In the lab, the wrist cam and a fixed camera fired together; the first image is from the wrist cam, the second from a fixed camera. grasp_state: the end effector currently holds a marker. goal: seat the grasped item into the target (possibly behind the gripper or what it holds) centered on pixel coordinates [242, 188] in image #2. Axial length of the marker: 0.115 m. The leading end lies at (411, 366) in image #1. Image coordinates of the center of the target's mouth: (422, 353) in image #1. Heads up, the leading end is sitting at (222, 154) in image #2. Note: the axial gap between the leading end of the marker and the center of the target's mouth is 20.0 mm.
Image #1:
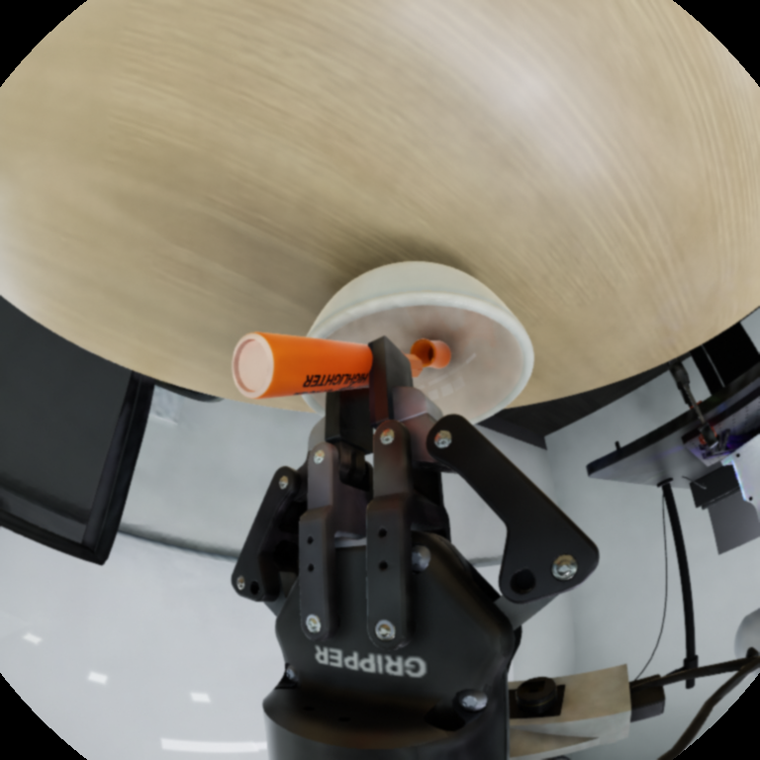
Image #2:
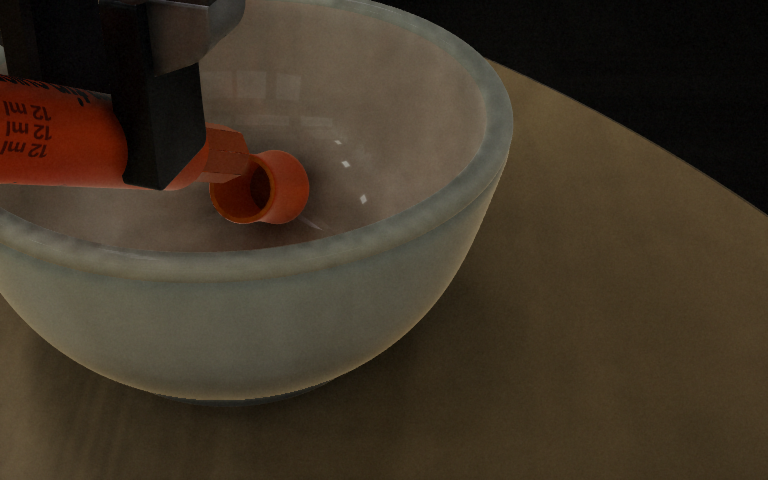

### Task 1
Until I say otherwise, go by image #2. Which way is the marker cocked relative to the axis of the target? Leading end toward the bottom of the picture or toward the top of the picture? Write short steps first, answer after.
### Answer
Leading end at (222, 154)
50 mm back along its center line: (116, 142)
If it were straight, that would be at (131, 151)
The difference has a component of 9.0 px toward the top of the picture
At about 5.15 px/mm, that's 9.0 / 5.15 = 1.7 mm
Its back end leans asin(1.7 / 50) = 2° that way, so its leading end points toward the bottom of the picture
So: down
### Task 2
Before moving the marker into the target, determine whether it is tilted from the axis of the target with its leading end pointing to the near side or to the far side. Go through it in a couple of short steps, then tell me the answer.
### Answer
If it were straight, the marker would be seen about 21° from end-on
It's seen about 24° from end-on
Its back end leans 24 - 21 = 3° to the far side, so its leading end points to the near side
So: near side
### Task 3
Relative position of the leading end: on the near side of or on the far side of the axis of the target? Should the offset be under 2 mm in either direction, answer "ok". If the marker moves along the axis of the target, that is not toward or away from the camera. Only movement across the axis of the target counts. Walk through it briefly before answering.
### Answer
Image #2: leading end at (222, 154), target at (242, 188)
Image #1: leading end at (411, 366), target at (422, 353)
Let g be the gap along the axis, d the offset away from image #2's camera, and s the offset downward in image #2
s ≈ -8.2 mm
In image #2 it looks 4.1 mm out along the axis: 0.34 g + 0.94 d + 0.04 s = 4.1
In image #1 it looks 5.3 mm out along the axis: 0.4 g - 0.74 d + 0.55 s = 5.3
Solving: g = 19.9 mm, d = -2.5 mm
So: near side
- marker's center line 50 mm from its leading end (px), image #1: (369, 366)
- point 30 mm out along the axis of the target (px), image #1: (400, 350)
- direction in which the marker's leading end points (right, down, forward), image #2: [0.29, -0.02, 0.96]
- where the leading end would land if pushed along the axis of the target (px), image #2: (251, 155)
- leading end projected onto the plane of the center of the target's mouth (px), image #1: (425, 366)
